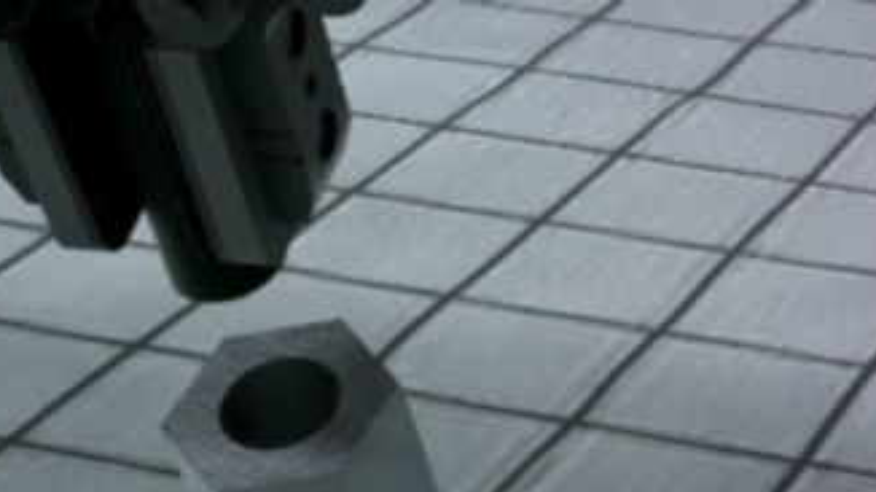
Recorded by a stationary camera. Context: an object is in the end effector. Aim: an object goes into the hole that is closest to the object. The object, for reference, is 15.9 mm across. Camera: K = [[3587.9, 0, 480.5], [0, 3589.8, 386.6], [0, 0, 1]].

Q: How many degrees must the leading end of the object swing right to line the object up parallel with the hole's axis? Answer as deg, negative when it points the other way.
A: +1
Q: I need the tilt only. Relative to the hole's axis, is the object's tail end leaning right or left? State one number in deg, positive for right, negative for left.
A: +1
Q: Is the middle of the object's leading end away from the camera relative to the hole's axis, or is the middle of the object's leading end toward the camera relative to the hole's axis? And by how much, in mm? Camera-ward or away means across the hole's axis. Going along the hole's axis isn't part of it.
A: Away, 3.6 mm
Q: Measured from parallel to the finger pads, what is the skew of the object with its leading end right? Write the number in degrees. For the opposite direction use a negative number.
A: +1
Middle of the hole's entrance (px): [279, 403]
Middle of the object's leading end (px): [227, 260]
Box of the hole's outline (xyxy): [218, 357, 340, 450]
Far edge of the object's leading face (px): [213, 223]
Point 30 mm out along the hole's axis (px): [218, 243]
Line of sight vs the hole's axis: 46 degrees
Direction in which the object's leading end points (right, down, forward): [0.21, 0.69, 0.69]
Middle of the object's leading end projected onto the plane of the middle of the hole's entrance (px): [275, 384]
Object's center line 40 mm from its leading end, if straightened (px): [138, 27]
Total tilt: 2 degrees
